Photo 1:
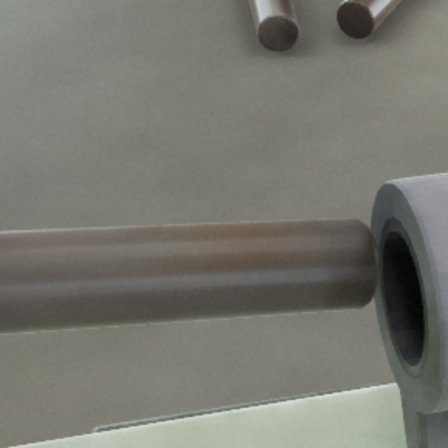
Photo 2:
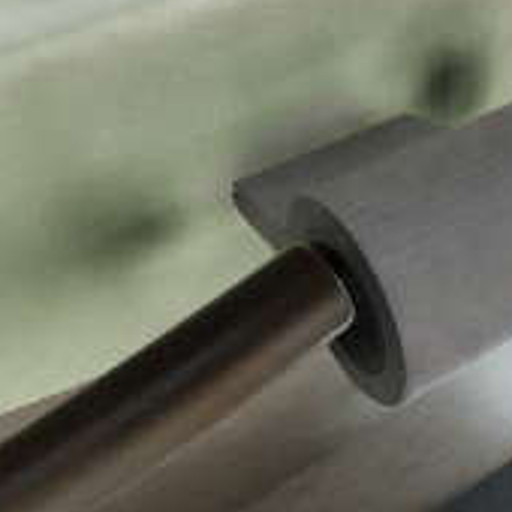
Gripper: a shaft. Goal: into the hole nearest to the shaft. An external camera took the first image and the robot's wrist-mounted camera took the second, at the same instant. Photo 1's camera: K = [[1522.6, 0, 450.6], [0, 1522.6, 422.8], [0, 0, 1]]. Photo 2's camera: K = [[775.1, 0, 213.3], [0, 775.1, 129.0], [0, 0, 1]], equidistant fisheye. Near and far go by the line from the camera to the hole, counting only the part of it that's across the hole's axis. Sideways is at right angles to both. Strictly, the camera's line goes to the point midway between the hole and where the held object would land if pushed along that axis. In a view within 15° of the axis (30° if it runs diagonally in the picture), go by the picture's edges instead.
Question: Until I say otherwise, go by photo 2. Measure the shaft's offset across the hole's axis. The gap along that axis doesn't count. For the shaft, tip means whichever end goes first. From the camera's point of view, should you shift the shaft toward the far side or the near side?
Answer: The far side

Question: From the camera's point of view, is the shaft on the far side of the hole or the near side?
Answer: The near side

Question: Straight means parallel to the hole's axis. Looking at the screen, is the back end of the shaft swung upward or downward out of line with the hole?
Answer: downward

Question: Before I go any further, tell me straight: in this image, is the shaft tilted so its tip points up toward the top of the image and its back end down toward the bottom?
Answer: Yes

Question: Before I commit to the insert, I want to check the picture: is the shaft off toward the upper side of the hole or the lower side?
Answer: It's off toward the upper side in the picture.

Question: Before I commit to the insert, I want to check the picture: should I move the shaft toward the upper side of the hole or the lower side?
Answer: Move it toward the lower side in the picture.
